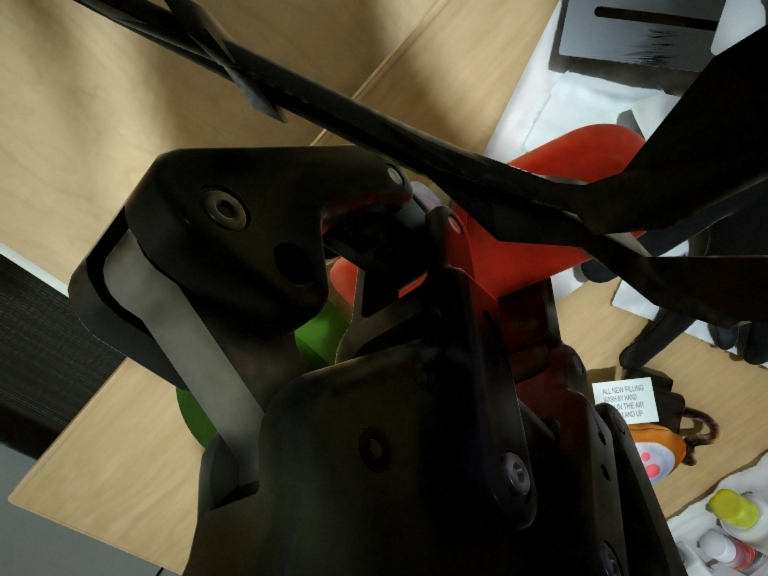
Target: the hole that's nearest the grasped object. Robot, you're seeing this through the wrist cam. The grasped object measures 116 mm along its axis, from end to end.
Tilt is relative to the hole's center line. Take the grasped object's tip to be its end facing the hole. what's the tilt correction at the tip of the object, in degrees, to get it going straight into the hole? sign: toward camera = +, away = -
+4°
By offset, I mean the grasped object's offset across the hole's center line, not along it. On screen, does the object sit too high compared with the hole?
Yes
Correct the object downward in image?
Yes
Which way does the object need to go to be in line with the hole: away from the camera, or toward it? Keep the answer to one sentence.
It needs to go toward the camera.
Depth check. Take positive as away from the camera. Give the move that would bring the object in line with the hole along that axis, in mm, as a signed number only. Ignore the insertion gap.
-27.4
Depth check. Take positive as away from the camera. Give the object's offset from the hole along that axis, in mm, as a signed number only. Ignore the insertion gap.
+27.4
